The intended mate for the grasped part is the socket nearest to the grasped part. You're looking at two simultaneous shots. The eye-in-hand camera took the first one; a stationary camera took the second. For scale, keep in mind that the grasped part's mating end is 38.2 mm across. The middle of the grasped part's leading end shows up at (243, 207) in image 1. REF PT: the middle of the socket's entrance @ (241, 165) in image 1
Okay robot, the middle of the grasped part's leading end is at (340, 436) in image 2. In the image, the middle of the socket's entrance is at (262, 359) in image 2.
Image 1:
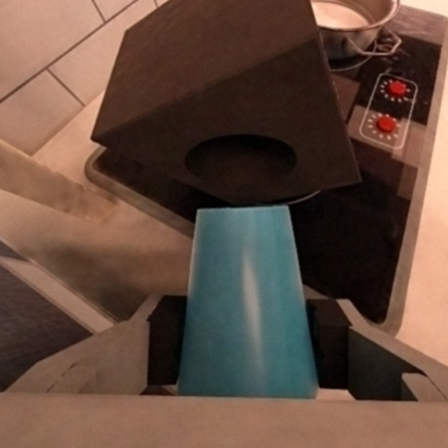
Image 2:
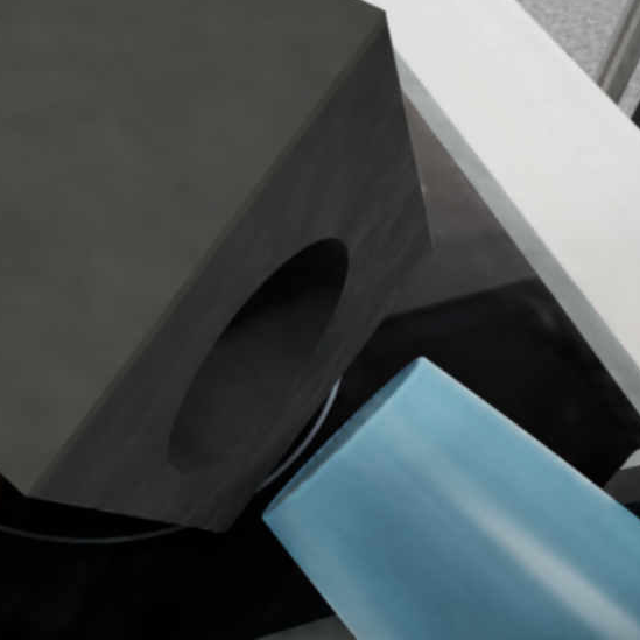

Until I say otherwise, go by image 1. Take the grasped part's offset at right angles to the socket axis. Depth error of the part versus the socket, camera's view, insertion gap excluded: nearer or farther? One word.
farther
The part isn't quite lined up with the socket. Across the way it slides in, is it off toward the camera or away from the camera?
away
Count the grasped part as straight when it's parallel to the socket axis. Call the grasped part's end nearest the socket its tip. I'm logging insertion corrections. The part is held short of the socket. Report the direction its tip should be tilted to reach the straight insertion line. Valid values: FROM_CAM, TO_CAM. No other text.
FROM_CAM
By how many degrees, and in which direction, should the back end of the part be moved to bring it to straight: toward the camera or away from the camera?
17°, toward the camera
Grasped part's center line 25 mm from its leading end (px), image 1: (245, 283)
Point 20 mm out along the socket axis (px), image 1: (243, 220)
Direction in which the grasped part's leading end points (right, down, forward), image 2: [-0.69, -0.69, 0.23]
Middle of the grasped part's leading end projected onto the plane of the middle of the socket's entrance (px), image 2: (259, 377)
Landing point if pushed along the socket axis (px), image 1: (242, 170)
